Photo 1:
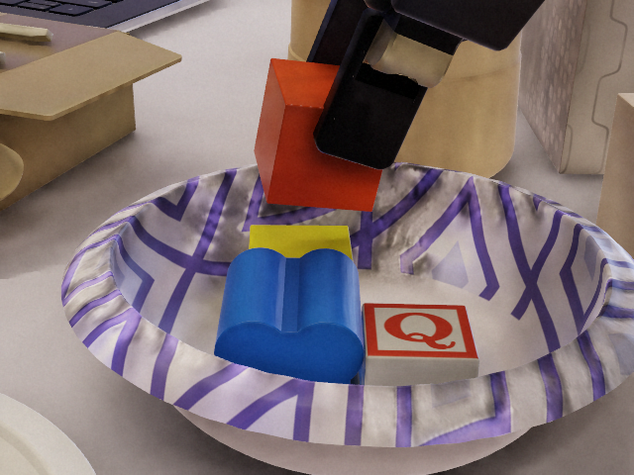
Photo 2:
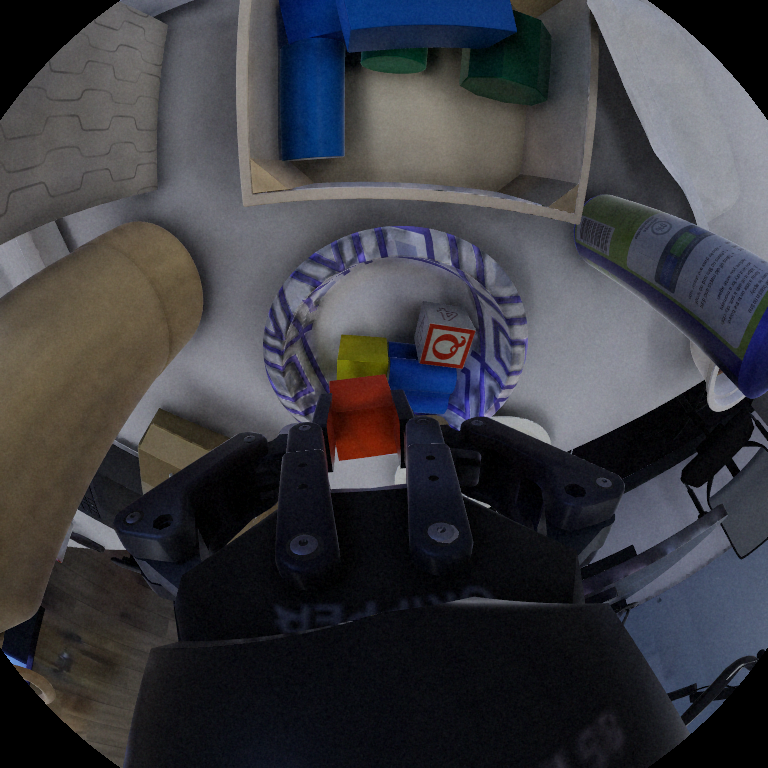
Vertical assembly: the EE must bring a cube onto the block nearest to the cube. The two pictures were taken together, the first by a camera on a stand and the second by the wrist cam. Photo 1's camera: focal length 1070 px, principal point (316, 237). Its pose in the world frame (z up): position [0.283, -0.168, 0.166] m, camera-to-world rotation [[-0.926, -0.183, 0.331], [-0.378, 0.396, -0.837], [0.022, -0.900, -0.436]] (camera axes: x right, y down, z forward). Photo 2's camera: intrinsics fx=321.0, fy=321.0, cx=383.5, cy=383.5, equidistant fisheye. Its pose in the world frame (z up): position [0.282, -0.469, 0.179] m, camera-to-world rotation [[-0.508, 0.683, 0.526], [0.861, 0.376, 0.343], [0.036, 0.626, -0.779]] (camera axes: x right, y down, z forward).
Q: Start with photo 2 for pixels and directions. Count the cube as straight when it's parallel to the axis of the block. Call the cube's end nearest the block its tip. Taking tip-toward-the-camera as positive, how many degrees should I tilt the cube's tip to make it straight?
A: 9 degrees

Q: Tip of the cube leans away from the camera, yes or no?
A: Yes
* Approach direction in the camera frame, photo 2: [-0.04, -0.63, 0.78]

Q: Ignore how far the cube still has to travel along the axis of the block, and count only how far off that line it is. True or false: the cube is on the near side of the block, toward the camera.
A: True

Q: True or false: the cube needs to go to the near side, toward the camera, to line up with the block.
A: False
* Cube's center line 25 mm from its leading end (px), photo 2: (364, 429)
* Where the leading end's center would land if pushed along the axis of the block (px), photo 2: (360, 378)
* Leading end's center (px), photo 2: (359, 400)
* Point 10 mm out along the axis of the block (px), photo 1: (300, 213)
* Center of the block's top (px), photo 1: (300, 246)
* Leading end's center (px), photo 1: (311, 180)
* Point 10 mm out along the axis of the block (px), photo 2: (360, 393)
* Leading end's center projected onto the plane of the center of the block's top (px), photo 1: (309, 245)

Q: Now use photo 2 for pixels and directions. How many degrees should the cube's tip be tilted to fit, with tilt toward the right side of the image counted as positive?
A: 6°

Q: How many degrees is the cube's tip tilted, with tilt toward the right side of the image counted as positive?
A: -6°

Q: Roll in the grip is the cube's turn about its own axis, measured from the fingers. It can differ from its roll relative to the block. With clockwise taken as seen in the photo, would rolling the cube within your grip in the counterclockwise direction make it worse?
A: Yes

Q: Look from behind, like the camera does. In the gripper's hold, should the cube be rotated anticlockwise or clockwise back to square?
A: It should be rotated clockwise by 2 degrees.
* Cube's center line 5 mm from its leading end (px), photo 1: (314, 165)
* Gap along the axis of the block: 19.7 mm
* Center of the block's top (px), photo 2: (361, 381)

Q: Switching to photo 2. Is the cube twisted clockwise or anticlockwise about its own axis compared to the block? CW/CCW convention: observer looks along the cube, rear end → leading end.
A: Anticlockwise

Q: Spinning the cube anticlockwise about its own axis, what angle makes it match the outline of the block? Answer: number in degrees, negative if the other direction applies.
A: -8
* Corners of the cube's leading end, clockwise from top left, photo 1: (253, 151), (351, 160), (372, 212), (266, 204)

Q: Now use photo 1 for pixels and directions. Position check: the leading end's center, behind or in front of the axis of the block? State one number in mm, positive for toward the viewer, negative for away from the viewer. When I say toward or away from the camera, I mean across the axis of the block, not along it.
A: -0.6

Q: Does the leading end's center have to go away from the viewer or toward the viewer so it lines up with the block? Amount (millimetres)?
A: Toward, 0.6 mm
